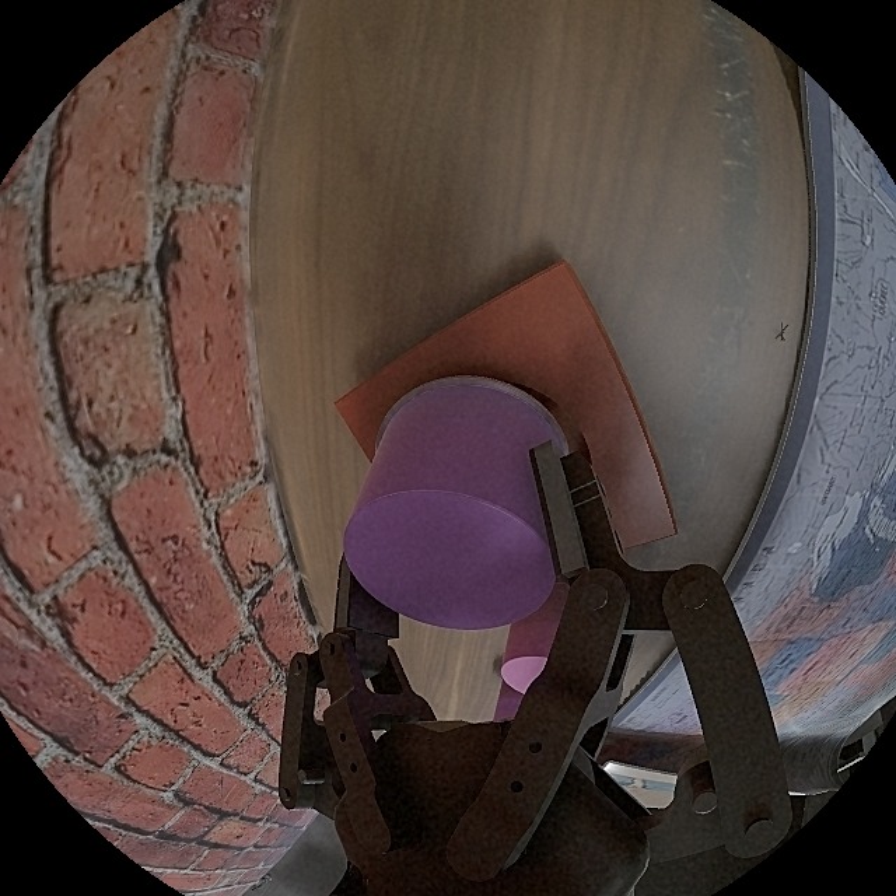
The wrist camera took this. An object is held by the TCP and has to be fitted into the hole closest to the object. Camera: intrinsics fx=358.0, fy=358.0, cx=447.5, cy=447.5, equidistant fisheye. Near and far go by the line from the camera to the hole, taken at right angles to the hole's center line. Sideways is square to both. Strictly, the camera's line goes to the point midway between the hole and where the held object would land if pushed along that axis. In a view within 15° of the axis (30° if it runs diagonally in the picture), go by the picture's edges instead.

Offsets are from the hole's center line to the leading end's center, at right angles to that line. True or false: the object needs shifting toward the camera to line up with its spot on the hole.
False
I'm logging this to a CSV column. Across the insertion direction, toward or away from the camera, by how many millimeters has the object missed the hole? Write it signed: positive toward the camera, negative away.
3.3
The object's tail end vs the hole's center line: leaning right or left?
right
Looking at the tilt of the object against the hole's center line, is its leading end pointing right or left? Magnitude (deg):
left, 12°
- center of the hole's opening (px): (498, 471)
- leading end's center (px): (471, 468)
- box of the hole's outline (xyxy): [415, 380, 592, 543]
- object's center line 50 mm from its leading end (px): (446, 569)
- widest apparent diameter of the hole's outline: 184 px
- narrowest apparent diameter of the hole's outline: 156 px
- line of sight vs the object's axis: 35°
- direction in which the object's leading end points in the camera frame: [0.18, -0.52, 0.84]
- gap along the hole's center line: 13.3 mm
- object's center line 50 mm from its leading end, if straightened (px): (411, 552)
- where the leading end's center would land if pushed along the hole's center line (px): (481, 453)
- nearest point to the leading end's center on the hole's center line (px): (489, 487)
